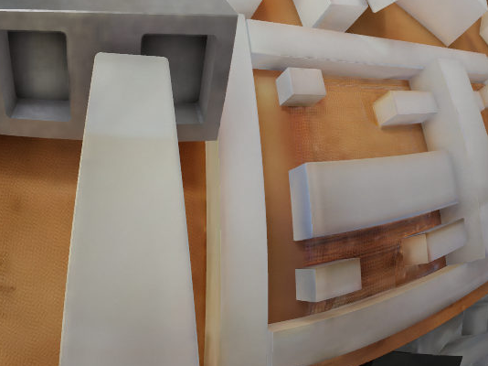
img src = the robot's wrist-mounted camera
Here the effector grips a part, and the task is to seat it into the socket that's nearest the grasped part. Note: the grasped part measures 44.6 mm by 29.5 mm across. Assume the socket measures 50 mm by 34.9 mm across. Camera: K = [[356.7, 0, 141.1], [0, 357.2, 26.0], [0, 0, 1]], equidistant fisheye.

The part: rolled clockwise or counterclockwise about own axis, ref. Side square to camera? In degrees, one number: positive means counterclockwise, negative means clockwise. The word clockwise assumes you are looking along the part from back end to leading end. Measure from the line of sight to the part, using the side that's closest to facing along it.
-3.1
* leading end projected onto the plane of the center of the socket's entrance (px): x=128, y=78
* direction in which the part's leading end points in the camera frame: [-0.01, -0.53, 0.85]

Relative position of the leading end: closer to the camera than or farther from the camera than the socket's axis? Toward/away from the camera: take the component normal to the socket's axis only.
closer

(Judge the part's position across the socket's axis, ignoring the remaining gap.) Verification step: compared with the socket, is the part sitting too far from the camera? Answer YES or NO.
NO

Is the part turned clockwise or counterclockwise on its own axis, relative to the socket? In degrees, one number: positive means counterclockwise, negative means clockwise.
-2.8

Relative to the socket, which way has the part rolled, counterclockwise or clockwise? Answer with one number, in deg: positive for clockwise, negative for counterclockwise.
2.8

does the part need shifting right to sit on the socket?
yes

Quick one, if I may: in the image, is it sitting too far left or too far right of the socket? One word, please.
left

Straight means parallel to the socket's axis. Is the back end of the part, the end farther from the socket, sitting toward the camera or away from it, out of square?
Away from it
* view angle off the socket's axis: 31.6 degrees
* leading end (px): x=128, y=93
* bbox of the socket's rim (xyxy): [137, 33, 218, 123]
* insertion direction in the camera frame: [-0.03, -0.37, 0.93]
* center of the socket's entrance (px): x=175, y=82
